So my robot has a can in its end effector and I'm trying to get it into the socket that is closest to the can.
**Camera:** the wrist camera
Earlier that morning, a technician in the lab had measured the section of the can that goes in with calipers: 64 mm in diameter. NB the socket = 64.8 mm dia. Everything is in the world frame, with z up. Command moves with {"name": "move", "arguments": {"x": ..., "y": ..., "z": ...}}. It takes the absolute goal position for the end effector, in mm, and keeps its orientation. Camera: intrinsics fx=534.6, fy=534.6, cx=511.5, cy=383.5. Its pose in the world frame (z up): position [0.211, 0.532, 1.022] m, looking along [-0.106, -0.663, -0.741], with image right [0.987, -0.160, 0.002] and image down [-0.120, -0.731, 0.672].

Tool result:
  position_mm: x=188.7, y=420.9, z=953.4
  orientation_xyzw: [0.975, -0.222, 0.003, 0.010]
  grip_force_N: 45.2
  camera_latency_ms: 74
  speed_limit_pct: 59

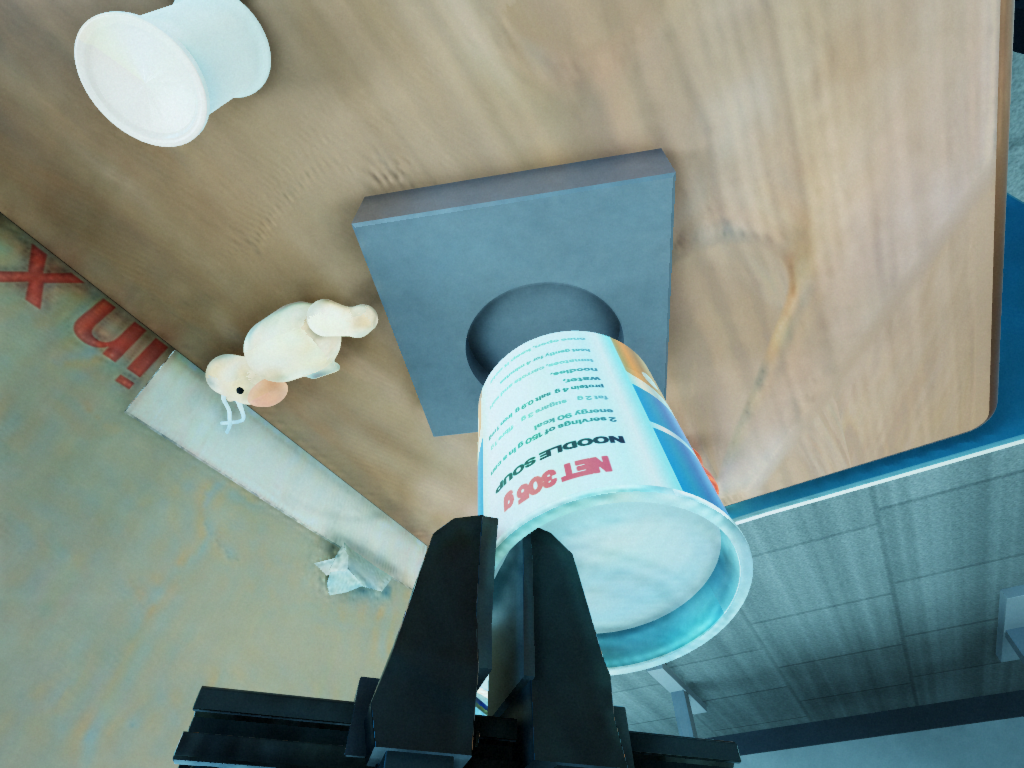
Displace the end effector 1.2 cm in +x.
{"name": "move", "arguments": {"x": 200.7, "y": 420.9, "z": 953.4}}
